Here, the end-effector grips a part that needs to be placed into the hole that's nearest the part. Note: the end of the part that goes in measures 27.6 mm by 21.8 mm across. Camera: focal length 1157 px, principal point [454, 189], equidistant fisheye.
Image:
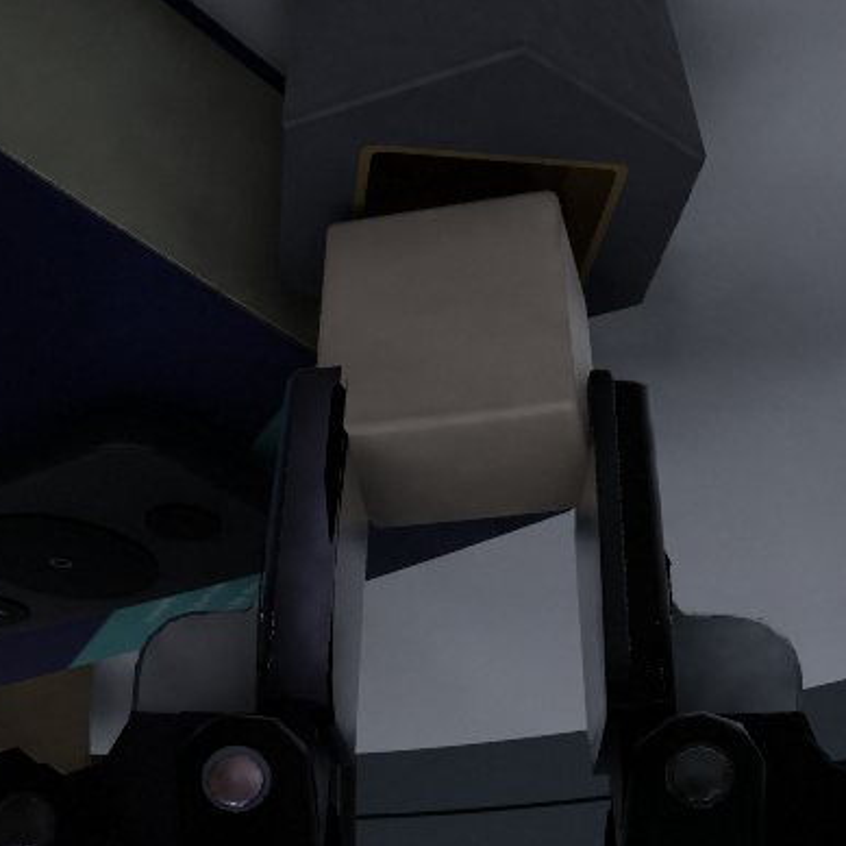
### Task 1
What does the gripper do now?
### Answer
Swing the part's rear end 3° right, pivoting on its leading end. Turn it 23° clockwise, as seen from its rear end. Shift the part 3 mm right and 2 mm towards the camera. Then push it straight in.
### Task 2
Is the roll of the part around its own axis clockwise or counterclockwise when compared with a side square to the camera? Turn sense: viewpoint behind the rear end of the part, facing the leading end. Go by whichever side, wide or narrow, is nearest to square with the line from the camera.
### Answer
counterclockwise
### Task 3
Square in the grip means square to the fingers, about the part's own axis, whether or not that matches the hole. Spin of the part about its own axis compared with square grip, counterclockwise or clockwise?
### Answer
counterclockwise
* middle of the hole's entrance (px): [480, 225]
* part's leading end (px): [461, 262]
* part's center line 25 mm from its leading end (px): [457, 444]
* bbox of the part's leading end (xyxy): [324, 184, 587, 329]
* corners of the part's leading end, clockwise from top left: [324, 221], [555, 184], [587, 301], [380, 329]
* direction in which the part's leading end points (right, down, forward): [0.02, -0.73, 0.68]
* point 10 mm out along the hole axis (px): [484, 291]
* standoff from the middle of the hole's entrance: 4 mm
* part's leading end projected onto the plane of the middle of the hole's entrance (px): [459, 235]
